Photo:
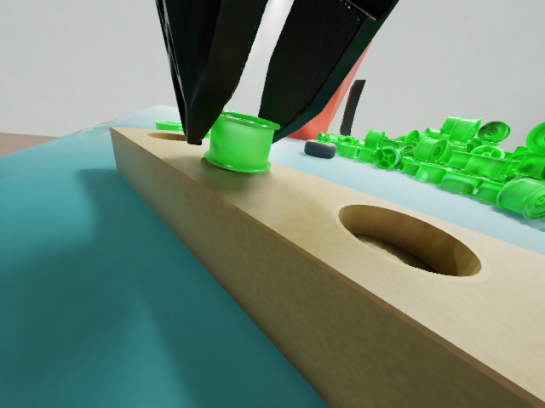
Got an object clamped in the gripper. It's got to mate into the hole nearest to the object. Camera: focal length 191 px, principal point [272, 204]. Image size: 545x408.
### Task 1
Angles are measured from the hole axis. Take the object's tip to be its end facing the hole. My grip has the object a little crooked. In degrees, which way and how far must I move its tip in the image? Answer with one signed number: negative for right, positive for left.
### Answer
-3.5°
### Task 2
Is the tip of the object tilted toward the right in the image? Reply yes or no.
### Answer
no
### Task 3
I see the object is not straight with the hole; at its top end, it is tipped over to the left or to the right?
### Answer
It is tipped to the right.
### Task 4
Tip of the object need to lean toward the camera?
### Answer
Yes
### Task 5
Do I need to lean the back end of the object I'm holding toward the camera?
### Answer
No.
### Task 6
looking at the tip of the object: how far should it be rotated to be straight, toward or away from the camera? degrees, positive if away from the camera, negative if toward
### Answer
-4.3°
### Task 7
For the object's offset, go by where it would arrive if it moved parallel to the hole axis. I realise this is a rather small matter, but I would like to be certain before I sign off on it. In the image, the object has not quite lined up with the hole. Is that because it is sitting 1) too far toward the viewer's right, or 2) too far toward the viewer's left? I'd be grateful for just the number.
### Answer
1
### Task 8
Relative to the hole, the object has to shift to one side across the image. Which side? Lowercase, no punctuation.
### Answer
left
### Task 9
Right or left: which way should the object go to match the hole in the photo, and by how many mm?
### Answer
Left, 1 mm
